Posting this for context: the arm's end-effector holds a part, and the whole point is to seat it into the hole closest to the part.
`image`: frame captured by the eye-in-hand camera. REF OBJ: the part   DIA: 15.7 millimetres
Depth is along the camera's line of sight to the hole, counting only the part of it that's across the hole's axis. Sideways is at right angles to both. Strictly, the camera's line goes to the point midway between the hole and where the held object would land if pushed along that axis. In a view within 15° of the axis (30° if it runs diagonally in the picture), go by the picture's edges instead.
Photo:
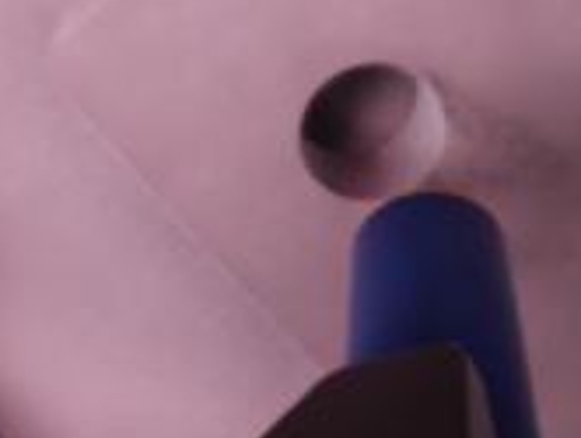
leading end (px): (429, 257)
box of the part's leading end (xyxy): [350, 189, 508, 319]
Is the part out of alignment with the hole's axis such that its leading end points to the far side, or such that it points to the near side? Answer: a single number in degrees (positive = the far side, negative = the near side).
-1
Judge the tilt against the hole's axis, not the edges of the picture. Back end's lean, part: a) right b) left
b
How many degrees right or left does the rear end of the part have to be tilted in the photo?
13° right.
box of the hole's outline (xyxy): [300, 64, 443, 200]
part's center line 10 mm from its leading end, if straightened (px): (455, 310)
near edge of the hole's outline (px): (343, 71)
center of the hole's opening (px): (372, 134)
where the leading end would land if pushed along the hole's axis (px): (388, 171)
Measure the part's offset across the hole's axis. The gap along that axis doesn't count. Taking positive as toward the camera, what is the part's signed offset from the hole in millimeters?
-5.2 mm
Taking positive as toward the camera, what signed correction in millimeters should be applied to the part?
+5.2 mm
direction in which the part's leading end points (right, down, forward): [-0.02, -0.45, 0.90]
